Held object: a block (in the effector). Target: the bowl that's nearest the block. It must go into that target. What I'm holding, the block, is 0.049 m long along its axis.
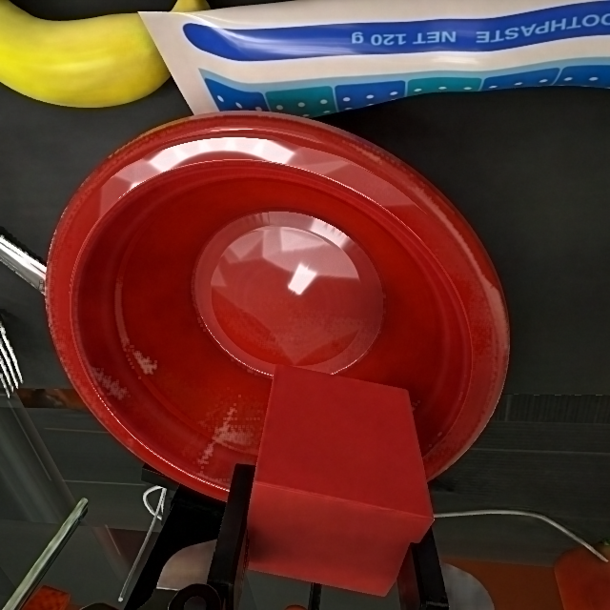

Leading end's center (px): (329, 420)
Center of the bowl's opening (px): (259, 366)
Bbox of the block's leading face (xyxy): [257, 361, 412, 469]
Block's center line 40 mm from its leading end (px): (326, 523)
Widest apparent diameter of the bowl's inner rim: 403 px
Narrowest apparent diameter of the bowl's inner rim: 317 px
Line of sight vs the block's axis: 48 degrees
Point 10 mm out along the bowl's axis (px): (252, 383)
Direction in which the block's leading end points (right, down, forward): [0.07, -0.55, 0.83]
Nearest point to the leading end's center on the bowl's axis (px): (254, 378)
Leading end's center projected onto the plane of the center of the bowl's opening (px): (331, 407)

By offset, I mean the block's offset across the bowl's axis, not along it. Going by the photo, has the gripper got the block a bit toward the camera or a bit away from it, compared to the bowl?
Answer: A bit away from the camera, 9 mm.

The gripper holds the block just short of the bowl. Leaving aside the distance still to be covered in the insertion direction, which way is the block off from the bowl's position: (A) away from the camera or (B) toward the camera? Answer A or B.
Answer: A

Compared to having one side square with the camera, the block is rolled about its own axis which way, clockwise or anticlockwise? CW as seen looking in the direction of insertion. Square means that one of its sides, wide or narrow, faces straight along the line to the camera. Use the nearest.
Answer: Clockwise

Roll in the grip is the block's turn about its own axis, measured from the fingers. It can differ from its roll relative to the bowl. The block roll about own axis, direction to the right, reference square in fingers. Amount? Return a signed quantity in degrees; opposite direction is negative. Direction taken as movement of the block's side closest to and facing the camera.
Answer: 8

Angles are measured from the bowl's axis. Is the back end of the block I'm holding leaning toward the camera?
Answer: No.

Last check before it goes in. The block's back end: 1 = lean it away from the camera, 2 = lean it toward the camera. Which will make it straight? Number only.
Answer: 2
